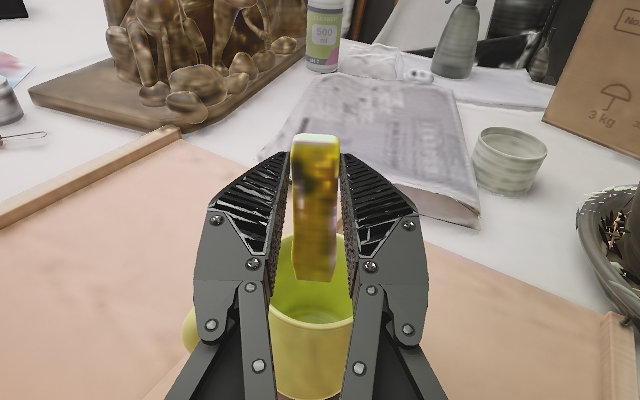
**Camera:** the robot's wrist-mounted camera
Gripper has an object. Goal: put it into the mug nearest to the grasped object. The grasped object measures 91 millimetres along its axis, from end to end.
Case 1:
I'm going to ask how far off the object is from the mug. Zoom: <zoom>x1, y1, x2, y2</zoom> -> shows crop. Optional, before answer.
<zoom>140, 100, 440, 400</zoom>
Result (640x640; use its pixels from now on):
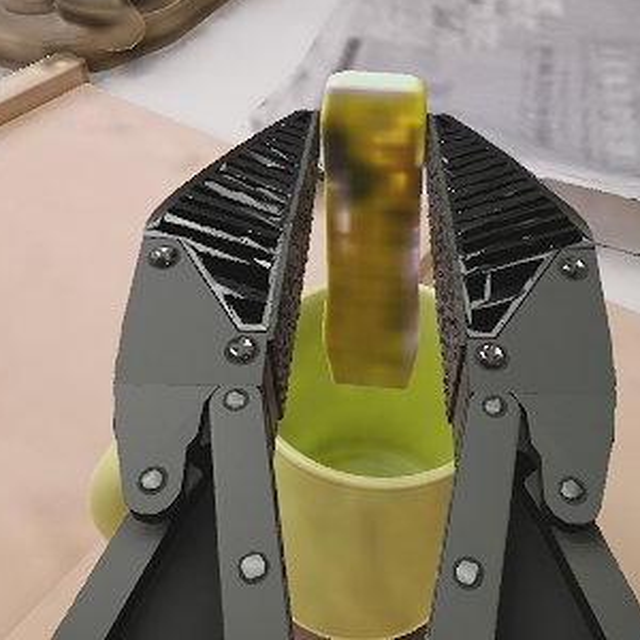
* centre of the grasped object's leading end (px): (371, 378)
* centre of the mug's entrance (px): (379, 367)
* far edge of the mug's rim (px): (386, 281)
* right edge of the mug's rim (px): (503, 378)
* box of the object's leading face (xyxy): [330, 363, 411, 393]
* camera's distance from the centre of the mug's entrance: 24.0 cm
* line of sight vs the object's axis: 44 deg
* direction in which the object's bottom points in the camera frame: [-0.01, 0.82, 0.57]
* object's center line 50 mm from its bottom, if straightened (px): (382, 245)
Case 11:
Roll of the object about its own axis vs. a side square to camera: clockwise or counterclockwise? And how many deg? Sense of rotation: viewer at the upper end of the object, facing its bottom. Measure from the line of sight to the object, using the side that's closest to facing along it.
clockwise, 6 deg
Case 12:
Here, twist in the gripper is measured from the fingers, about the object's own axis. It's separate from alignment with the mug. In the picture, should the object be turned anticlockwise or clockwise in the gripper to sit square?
anticlockwise
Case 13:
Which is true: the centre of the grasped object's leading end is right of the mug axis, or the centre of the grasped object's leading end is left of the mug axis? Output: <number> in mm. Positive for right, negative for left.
-2
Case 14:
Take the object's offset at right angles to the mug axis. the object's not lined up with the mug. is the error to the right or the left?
to the left
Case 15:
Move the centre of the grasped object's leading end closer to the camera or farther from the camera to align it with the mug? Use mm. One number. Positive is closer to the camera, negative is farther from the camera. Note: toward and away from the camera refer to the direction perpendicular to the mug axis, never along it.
-6
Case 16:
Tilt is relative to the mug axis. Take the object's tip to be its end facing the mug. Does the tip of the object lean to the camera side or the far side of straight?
It leans to the camera side, by 4°.
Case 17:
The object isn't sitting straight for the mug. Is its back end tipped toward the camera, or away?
Away
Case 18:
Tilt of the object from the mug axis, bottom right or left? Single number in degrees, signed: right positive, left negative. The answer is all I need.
3
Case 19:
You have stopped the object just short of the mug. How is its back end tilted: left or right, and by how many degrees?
Left, 3°
